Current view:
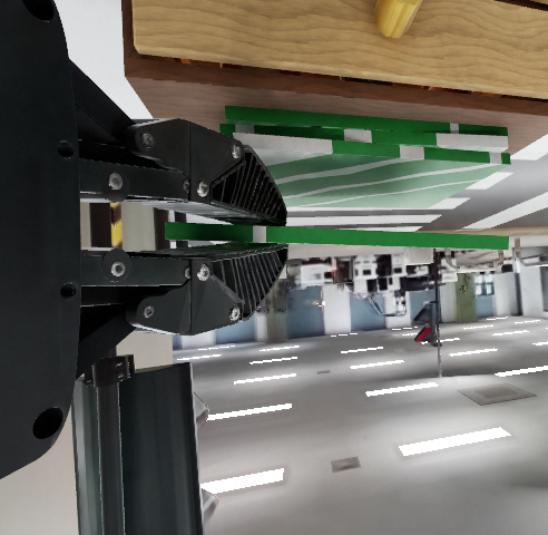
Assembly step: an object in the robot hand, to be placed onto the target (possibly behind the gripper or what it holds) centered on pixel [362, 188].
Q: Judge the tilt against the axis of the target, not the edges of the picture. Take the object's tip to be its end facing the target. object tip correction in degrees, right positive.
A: -5
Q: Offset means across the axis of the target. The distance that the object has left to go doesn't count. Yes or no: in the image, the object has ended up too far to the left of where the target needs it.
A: Yes
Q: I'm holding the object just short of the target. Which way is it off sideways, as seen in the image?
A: Left.
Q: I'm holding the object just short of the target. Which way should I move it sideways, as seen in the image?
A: Right.
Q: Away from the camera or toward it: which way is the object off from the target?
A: toward
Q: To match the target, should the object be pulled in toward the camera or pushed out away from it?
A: Pushed out
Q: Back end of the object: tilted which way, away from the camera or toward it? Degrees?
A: Away from the camera, 7°
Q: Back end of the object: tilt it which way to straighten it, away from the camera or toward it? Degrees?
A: Toward the camera, 7°
